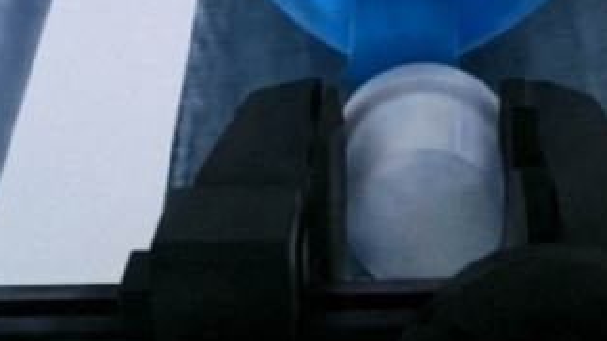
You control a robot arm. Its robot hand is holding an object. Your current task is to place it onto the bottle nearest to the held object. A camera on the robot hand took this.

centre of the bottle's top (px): (402, 70)
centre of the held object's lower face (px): (424, 146)
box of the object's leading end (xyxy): [333, 61, 514, 228]
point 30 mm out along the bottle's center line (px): (397, 243)
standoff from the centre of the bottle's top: 7.7 mm
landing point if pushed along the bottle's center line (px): (425, 106)
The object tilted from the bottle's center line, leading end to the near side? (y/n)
no
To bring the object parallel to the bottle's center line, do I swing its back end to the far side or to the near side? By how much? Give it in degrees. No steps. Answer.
far side, 25°
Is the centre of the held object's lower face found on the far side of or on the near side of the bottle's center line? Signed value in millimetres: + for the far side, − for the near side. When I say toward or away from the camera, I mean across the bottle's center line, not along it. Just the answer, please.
7.3
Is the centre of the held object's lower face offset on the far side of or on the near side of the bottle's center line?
far side
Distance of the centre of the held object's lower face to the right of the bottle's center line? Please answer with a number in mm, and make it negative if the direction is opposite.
3.3
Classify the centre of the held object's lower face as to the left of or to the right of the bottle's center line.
right
